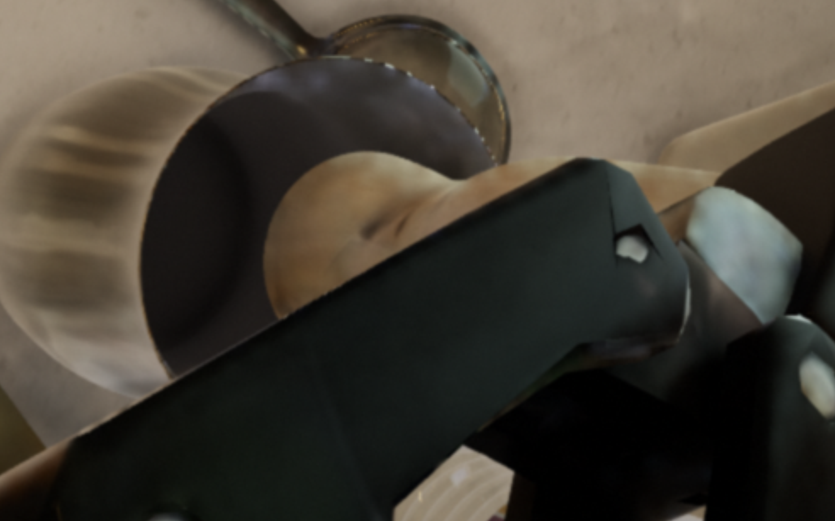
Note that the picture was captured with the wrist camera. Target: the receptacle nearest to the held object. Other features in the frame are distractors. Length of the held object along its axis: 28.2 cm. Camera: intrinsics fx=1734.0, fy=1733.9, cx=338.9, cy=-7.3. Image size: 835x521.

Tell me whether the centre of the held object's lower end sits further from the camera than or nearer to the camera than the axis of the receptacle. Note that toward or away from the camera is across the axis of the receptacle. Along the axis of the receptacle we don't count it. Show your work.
Leading end at (364, 259), receptacle at (336, 258)
Gap along the axis ≈ 2.9 mm
Pushed straight in, it lands at (358, 258)
Its miss has a component of 22.5 px further from the camera
Scale that way ≈ 4.63 px/mm
Offset = 22.5 / 4.63 = 4.9 mm
Answer: Further
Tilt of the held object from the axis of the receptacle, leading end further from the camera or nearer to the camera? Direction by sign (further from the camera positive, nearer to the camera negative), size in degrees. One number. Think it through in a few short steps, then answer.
If it were straight, the held object would be seen about 24° from end-on
It's seen about 18° from end-on
Its tail end leans 24 - 18 = 6° nearer to the camera, so its leading end points further from the camera
Answer: 6
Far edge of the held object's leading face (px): (463, 274)
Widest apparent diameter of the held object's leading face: 214 px
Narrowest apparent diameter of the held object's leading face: 200 px
